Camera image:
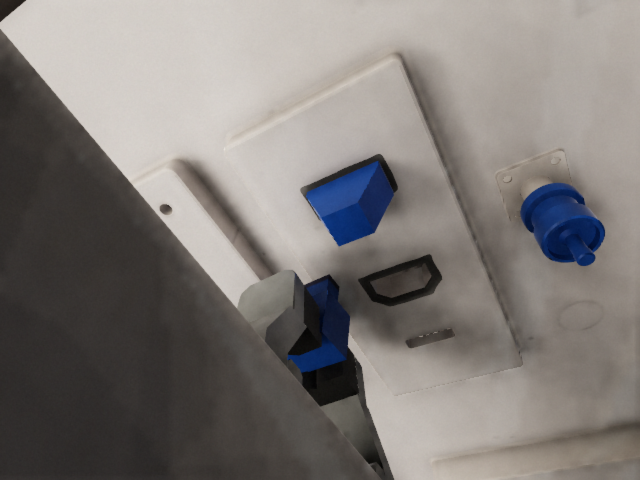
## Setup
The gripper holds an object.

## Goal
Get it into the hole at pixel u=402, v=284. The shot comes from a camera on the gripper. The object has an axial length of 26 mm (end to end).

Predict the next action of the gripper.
Swing the object's back end 2 degrees to the right, pivoting on its leading end. Shift the object 28 mm to the right and 3 mm nearer to the camera. Then slide it straight in.
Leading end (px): [314, 291]
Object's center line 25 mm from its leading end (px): [302, 354]
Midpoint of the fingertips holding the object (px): [304, 322]
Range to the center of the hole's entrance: 13.5 cm
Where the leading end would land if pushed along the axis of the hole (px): [315, 289]
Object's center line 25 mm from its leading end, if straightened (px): [306, 353]
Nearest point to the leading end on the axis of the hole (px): [402, 285]
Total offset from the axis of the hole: 28 mm
